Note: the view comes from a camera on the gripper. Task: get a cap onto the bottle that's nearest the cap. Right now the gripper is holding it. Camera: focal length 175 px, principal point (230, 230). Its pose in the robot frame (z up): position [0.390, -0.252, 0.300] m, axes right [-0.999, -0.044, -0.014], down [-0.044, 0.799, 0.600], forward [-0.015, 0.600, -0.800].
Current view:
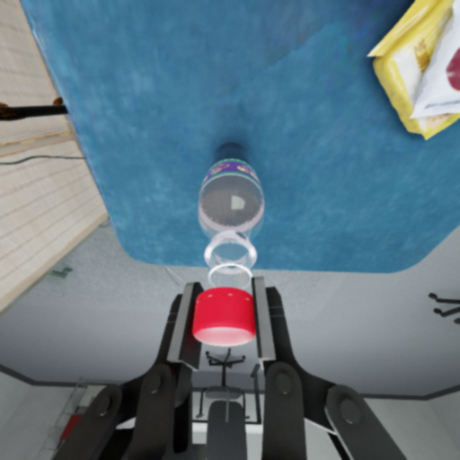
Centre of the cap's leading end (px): (225, 301)
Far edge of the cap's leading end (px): (225, 313)
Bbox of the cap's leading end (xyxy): [196, 286, 254, 313]
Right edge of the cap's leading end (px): (254, 302)
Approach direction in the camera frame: [0.01, -0.60, 0.80]
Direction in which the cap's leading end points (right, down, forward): [0.01, -0.68, 0.74]
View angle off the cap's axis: 65°
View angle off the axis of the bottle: 52°
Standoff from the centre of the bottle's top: 9.8 mm
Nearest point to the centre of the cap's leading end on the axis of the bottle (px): (230, 294)
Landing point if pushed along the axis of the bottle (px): (225, 286)

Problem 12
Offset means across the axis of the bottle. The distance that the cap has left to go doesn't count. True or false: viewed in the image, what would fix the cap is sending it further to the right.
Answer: True

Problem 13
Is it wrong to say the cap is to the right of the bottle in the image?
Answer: Yes

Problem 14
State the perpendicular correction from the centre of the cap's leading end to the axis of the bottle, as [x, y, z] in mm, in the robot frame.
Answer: [-2.2, -6.8, 0.0]

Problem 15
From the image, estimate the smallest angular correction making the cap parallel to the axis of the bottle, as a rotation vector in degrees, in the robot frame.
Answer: [6, 1, 0]

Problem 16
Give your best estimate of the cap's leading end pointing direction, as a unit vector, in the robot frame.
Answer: [0.01, -0.10, -1.00]

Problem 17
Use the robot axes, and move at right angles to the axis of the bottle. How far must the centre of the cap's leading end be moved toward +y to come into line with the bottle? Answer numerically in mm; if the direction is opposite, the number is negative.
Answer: -6.8

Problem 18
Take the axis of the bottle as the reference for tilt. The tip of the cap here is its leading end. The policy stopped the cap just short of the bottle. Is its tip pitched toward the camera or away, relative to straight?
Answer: Its tip is pitched toward the camera.

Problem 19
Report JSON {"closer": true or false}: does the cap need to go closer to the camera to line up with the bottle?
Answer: {"closer": true}

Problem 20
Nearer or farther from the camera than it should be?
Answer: farther
